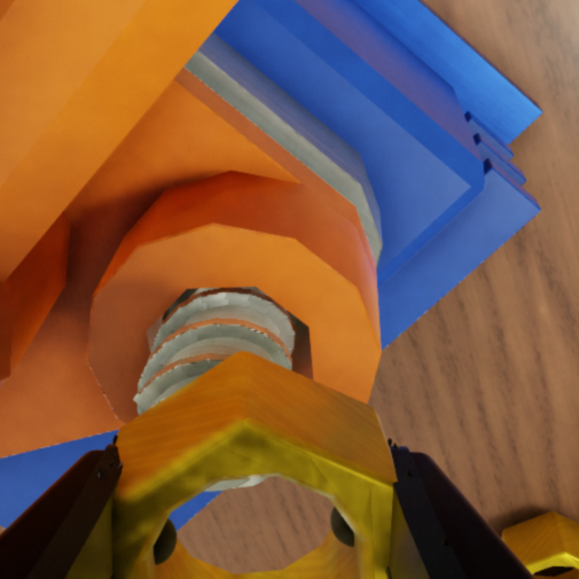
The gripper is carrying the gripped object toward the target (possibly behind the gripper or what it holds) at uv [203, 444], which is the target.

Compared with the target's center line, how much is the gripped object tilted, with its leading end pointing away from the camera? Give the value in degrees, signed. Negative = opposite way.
13
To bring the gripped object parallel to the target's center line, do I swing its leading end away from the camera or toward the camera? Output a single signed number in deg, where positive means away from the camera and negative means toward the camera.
-13
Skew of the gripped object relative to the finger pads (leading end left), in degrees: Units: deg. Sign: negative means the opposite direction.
3
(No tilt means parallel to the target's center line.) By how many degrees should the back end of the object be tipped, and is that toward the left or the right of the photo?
5°, toward the left.
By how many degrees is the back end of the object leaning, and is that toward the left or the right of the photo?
5°, toward the right.
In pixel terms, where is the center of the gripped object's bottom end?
x=252, y=485
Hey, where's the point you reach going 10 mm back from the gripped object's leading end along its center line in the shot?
x=254, y=542
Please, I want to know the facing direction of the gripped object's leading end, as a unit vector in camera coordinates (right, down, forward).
[-0.05, -0.17, 0.98]
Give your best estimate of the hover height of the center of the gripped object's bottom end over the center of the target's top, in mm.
5.8 mm
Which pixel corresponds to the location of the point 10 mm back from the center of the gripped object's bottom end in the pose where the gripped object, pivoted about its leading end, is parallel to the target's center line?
x=241, y=558
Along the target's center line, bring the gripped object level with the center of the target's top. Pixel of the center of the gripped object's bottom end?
x=257, y=448
